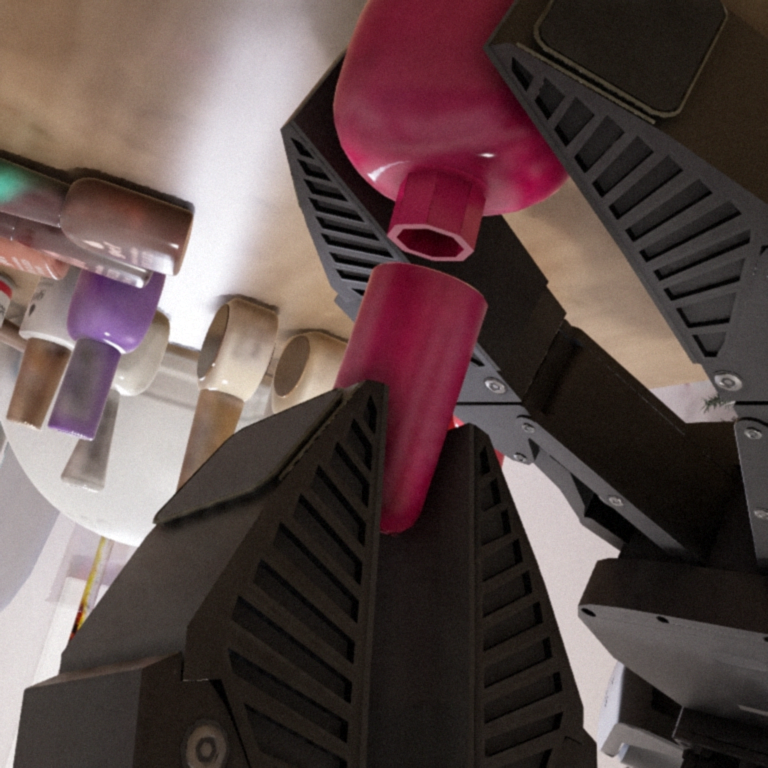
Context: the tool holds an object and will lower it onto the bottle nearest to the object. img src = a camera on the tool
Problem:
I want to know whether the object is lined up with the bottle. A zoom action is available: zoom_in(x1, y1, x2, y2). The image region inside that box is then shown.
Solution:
zoom_in(300, 180, 570, 450)
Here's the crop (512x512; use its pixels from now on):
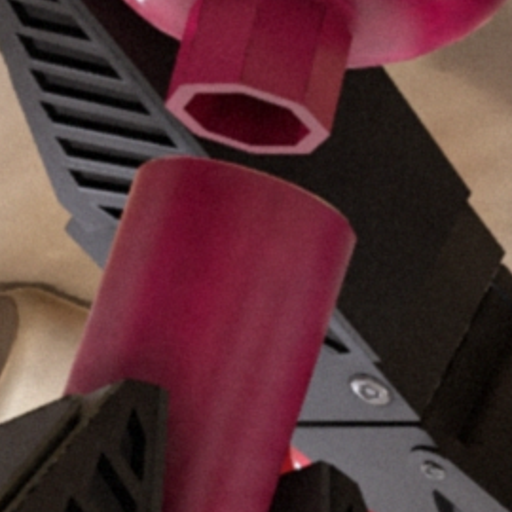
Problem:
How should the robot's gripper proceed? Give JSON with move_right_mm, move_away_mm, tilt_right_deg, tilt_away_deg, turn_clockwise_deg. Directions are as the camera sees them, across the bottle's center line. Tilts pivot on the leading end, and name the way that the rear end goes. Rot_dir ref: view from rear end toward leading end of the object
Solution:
{"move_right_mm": -1.6, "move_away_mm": 2.5, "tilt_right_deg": 4, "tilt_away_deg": -4, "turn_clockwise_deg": 0}
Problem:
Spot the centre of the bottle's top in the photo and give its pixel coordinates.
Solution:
(247, 121)
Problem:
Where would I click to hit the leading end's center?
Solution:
(248, 200)
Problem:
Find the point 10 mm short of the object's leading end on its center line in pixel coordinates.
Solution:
(209, 319)
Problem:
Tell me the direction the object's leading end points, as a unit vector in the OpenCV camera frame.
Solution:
[0.31, -0.94, 0.16]
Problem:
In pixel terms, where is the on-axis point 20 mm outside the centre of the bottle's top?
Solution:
(188, 353)
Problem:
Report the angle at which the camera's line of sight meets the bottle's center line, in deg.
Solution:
68
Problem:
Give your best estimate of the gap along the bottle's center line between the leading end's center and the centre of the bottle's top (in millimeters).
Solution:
7.5
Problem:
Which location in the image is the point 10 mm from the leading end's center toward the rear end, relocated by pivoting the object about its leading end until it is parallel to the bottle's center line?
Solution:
(218, 320)
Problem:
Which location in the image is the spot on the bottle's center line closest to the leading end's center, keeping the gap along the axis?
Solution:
(225, 206)
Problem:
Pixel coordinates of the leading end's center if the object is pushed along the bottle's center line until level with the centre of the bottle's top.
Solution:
(269, 114)
